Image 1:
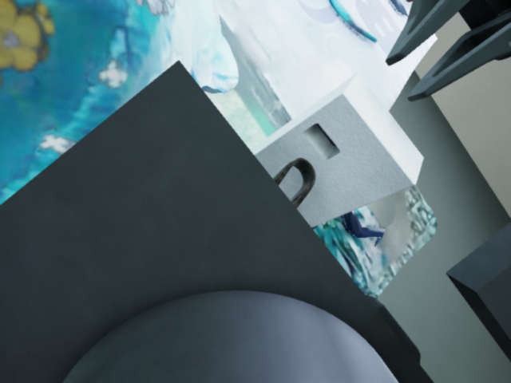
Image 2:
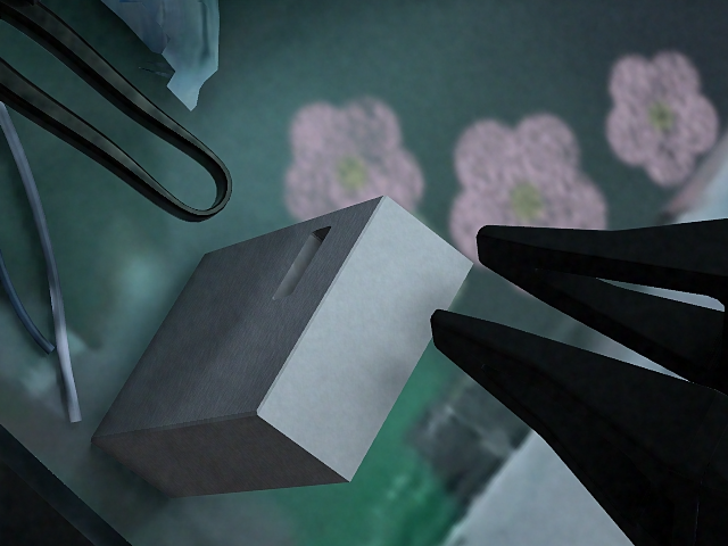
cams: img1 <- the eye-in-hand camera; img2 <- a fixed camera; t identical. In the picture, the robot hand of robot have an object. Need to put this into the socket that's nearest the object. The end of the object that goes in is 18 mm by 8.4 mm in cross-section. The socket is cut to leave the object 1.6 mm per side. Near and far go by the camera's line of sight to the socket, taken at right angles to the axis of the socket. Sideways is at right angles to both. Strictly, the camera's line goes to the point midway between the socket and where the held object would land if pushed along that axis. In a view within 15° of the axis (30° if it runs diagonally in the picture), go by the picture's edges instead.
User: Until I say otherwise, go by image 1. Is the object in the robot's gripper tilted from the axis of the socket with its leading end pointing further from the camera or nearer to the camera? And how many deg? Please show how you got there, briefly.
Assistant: If it were straight, the object would be seen about 40° from end-on
It's seen about 44° from end-on
Its back end leans 44 - 40 = 4° further from the camera, so its leading end points nearer to the camera
So: 4 deg nearer
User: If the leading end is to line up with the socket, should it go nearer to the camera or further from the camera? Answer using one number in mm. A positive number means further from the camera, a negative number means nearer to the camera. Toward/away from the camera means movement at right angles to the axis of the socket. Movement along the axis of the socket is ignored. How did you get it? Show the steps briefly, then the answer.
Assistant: Image 1: leading end at [306, 166], socket at [321, 142]
Image 2: leading end at [222, 207], socket at [301, 262]
Let g be the gap along the axis, d the offset away from image 1's camera, and s the offset to the right in image 1
s ≈ 0.6 mm
In image 1 it looks 14.6 mm out along the axis: 0.58 g + 0.82 d = 14.6
In image 2 it looks 23.3 mm out along the axis: 0.96 g + 0.21 d - 0.19 s = 23.3
Solving: g = 24.2 mm, d = 0.7 mm
So: -0.7
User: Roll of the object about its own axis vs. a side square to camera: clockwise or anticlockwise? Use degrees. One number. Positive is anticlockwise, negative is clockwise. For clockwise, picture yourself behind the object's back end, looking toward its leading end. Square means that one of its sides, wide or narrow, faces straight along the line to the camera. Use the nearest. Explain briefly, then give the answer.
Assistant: Across its leading end, its midline runs from [300, 159] to [311, 173]
Square to the camera, that would run from [299, 160] to [313, 172]
So it's rolled about 17° clockwise
So: -17
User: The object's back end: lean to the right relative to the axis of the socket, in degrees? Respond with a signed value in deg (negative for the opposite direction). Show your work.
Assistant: Leading end at [306, 166]
20 mm back along its center line: [286, 189]
If it were straight, that would be at [291, 189]
The difference has a component of 3.4 px to the left
At about 2.1 px/mm, that's 3.4 / 2.1 = 1.6 mm
Its back end leans asin(1.6 / 20) = 5° that way, so its leading end points to the right
So: -5
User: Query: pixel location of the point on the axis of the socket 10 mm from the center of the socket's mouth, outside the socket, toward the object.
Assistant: [315, 151]
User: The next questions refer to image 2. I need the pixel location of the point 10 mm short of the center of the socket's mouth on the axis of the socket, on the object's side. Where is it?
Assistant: [270, 239]
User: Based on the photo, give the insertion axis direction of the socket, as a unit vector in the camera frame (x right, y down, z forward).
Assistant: [0.76, 0.58, 0.31]
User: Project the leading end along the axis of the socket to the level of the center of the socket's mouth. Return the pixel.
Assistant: [299, 265]
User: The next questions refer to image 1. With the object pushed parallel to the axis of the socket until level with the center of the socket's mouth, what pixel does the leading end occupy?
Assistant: [321, 143]
